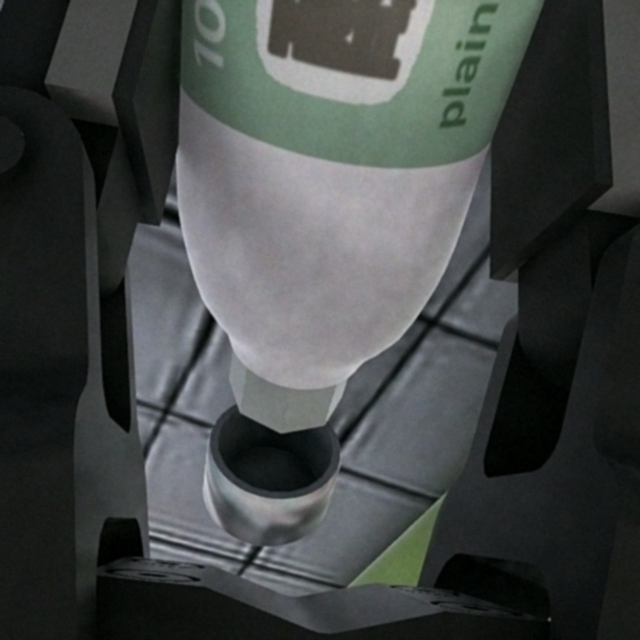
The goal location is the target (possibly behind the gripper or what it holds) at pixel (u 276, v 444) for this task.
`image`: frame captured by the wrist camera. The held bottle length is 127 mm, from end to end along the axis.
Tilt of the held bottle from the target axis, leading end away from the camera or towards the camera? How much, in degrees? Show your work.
Leading end at (285, 388)
50 mm back along its center line: (338, 120)
If it were straight, that would be at (335, 109)
The difference has a component of 8.8 px towards the camera
At about 2.71 px/mm, that's 8.8 / 2.71 = 3.2 mm
Its rear end leans asin(3.2 / 50) = 4° that way, so its leading end points away from the camera
Final answer: away, 4°

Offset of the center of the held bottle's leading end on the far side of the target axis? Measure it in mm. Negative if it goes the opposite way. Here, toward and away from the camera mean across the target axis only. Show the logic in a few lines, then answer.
Leading end at (285, 388), target at (276, 444)
Gap along the axis ≈ 12.7 mm
Pushed straight in, it lands at (277, 436)
Its miss has a component of 8.0 px away from the camera
Scale that way ≈ 4.08 px/mm
Offset = 8.0 / 4.08 = 2.0 mm
Final answer: 2.0

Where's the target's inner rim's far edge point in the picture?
(283, 403)

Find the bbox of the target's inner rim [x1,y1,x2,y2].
[217, 402, 332, 492]

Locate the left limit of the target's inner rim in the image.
(218, 434)

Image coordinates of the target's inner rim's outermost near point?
(267, 491)

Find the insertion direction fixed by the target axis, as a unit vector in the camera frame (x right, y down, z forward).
[-0.16, 0.78, 0.60]

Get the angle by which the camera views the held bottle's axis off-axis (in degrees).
42°
